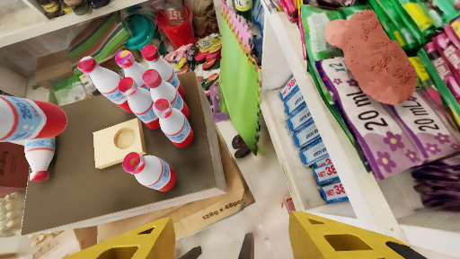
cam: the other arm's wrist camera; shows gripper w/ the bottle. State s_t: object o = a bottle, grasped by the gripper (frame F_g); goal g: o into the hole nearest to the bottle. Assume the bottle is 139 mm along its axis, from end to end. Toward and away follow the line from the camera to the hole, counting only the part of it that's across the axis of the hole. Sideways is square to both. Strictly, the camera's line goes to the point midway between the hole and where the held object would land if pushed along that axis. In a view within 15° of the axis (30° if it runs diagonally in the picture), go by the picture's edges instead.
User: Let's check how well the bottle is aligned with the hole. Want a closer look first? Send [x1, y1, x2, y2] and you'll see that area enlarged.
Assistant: [0, 19, 240, 259]
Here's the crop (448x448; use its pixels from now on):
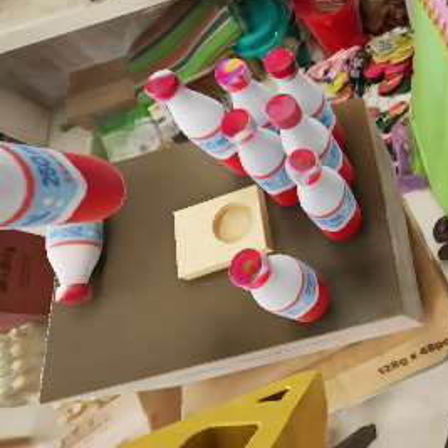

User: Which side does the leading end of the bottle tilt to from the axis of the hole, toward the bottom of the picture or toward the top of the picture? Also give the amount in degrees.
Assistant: Up, 12°

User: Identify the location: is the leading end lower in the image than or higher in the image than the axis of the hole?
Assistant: Lower

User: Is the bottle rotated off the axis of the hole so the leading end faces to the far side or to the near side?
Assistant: Far side

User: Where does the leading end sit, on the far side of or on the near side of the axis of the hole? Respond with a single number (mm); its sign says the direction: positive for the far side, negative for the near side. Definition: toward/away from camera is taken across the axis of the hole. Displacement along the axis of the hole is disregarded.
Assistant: 3.1
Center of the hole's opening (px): (232, 222)
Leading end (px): (91, 189)
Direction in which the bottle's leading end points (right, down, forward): [-0.19, -0.02, 0.98]
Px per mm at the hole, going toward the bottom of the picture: 1.0

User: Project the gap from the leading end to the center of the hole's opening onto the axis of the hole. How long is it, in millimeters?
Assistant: Hard to tell from this far: roughly 111 to 158 mm. A closer look would help.
